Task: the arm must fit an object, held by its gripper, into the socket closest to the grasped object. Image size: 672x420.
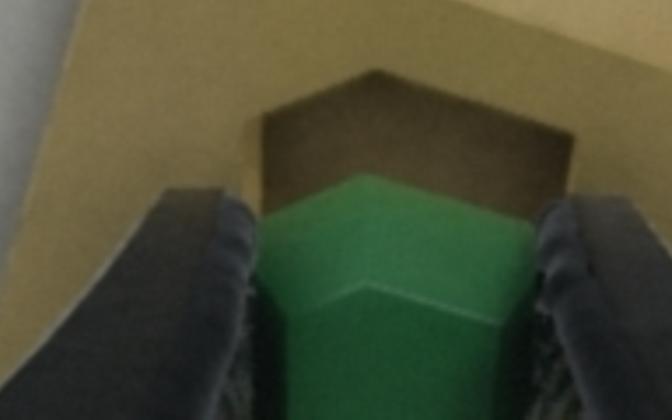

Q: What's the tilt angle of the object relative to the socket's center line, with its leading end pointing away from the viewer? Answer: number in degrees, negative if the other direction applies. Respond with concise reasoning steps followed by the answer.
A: Leading end at (387, 283)
10 mm back along its center line: (387, 350)
If it were straight, that would be at (370, 374)
The difference has a component of 25.3 px toward the viewer
At about 14.76 px/mm, that's 25.3 / 14.76 = 1.7 mm
Its rear end leans asin(1.7 / 10) = 10° that way, so its leading end points away from the viewer
Answer: 10
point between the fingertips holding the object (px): (392, 327)
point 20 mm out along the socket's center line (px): (367, 390)
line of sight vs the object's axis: 22 degrees
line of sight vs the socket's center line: 30 degrees
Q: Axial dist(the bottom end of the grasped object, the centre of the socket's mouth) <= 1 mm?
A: no
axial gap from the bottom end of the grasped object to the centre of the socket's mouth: 7.9 mm
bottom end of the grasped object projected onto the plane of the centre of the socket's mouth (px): (398, 220)
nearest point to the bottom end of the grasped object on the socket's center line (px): (387, 279)
